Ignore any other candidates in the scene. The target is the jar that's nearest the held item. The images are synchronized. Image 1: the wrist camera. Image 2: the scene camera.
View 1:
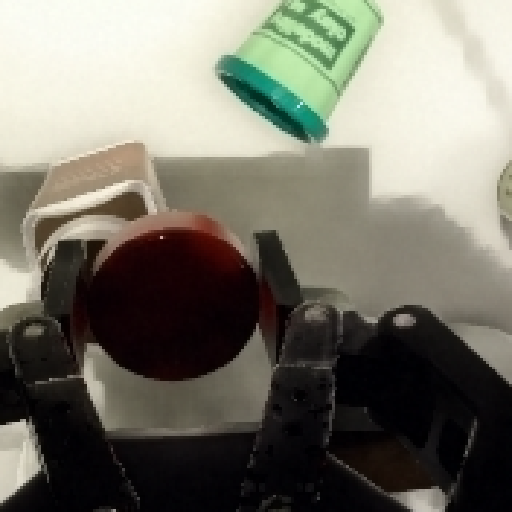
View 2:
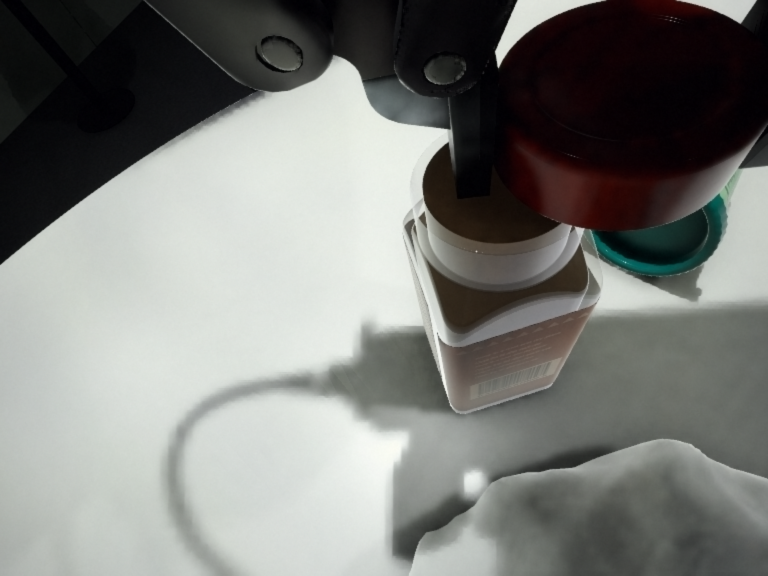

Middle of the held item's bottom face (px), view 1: [172, 287]
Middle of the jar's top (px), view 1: [98, 294]
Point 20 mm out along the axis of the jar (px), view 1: [94, 324]
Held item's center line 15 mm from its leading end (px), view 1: [174, 310]
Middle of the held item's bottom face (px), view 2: [605, 139]
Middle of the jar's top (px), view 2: [500, 178]
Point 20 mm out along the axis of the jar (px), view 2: [506, 97]
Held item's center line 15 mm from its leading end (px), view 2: [627, 73]
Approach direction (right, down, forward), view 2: [0.17, 0.48, 0.86]
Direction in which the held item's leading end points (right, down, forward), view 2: [0.19, 0.46, 0.87]
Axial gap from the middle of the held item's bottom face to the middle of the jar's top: 4 mm
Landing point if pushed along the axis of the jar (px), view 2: [600, 156]
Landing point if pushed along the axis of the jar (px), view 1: [171, 281]
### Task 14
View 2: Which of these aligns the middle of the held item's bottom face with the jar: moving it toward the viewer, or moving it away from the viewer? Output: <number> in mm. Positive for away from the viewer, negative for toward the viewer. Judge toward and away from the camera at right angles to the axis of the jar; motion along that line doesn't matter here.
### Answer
-9
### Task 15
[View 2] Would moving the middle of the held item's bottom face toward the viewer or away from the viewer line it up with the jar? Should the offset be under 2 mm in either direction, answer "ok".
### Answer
Toward
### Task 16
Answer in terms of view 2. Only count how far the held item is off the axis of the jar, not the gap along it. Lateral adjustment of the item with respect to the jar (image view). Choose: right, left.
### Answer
Left
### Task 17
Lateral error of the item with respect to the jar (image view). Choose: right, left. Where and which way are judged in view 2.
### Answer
Right
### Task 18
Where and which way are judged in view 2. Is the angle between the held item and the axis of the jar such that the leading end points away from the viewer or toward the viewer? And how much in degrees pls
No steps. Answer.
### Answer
Away, 1 degree
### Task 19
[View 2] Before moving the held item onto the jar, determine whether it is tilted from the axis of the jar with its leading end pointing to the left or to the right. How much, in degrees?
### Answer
Right, 1 degree
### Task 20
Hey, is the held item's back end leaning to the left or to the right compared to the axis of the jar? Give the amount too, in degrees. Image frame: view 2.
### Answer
Left, 1 degree
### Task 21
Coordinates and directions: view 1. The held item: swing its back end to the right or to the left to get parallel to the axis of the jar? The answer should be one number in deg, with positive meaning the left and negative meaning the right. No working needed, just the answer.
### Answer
-1
